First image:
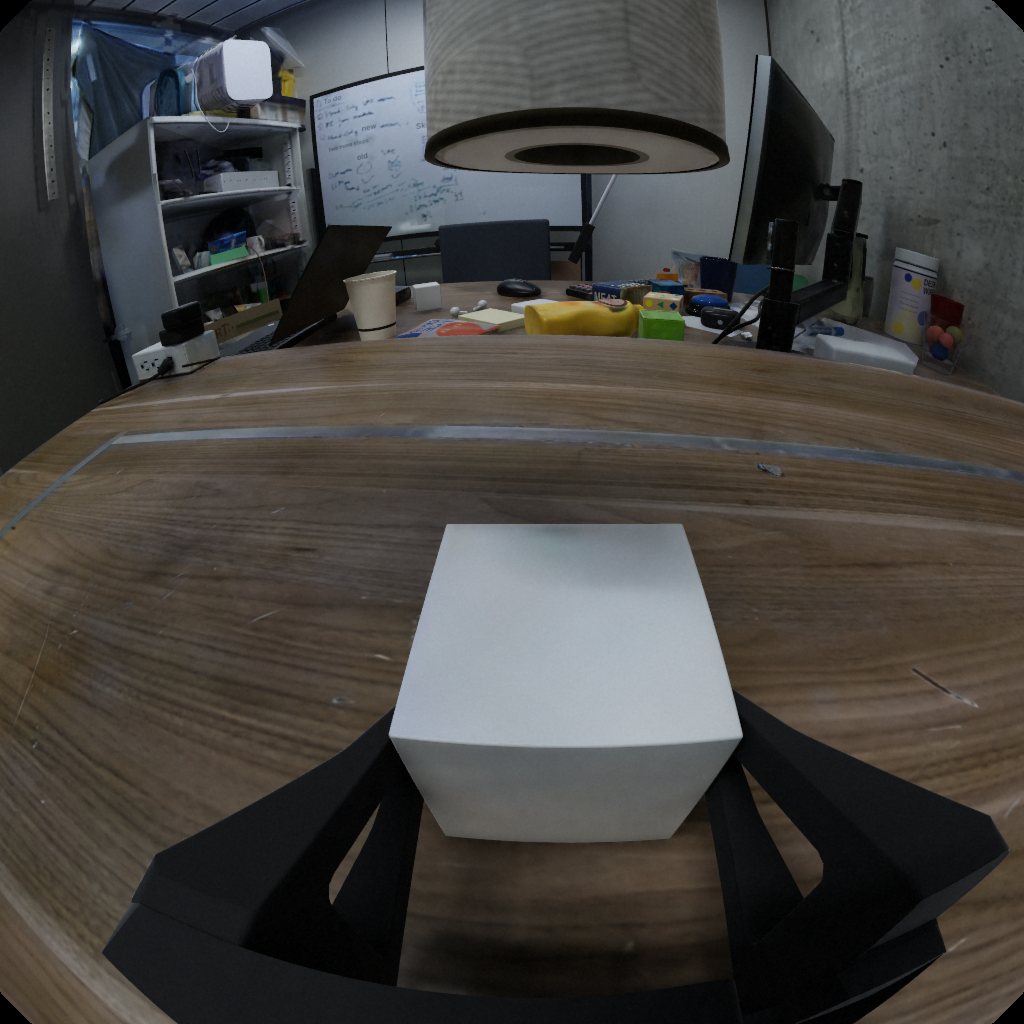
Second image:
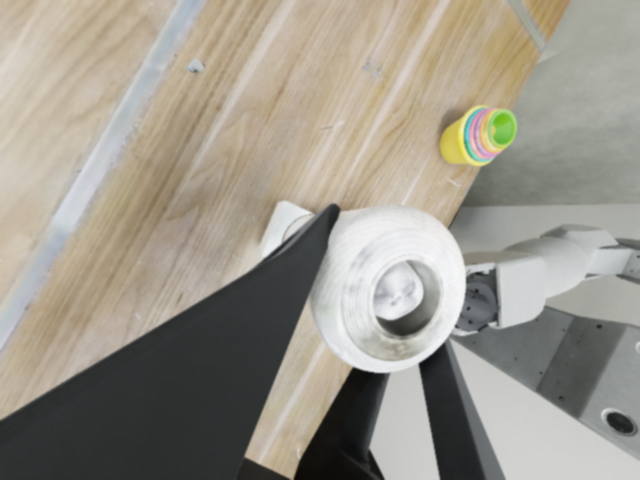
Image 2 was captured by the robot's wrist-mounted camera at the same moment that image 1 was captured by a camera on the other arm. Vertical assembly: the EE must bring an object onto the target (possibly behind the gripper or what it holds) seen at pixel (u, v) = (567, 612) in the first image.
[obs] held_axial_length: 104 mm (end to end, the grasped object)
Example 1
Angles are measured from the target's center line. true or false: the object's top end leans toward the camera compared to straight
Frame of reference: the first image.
false

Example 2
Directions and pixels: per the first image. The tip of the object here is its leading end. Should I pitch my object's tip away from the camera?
Yes.

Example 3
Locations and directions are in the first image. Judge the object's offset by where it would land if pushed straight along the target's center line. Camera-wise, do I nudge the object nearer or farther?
nearer

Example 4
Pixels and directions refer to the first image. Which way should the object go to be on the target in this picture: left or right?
left

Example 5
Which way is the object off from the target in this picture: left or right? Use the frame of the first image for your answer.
right
